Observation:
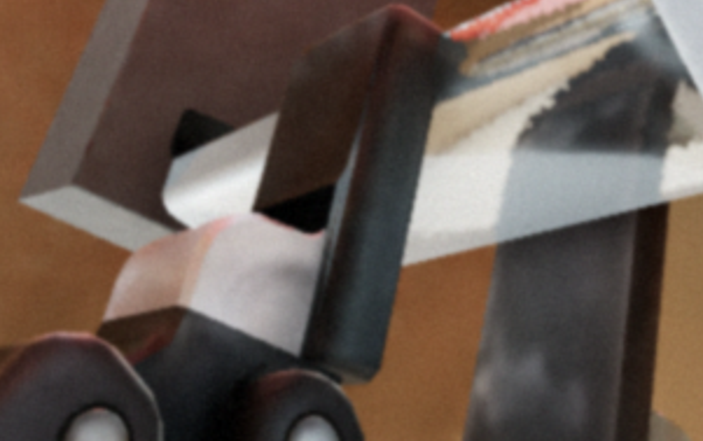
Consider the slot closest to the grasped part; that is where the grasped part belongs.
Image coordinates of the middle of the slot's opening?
(258, 174)
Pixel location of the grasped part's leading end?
(254, 225)
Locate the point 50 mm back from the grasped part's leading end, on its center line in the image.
(488, 145)
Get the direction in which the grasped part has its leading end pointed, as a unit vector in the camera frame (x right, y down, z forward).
[-0.58, 0.34, 0.74]
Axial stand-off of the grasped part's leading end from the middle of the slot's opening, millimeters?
14.5 mm
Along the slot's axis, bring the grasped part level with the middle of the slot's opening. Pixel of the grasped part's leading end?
(208, 231)
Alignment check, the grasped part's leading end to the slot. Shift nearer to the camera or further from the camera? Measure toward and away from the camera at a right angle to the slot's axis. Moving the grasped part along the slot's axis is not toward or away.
Further
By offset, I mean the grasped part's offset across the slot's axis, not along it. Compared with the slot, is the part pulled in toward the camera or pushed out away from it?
Pulled in
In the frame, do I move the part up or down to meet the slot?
up
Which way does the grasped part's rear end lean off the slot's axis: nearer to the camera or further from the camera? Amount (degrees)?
Further, 3.9°
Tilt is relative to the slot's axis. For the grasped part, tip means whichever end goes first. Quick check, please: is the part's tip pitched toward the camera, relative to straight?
Yes
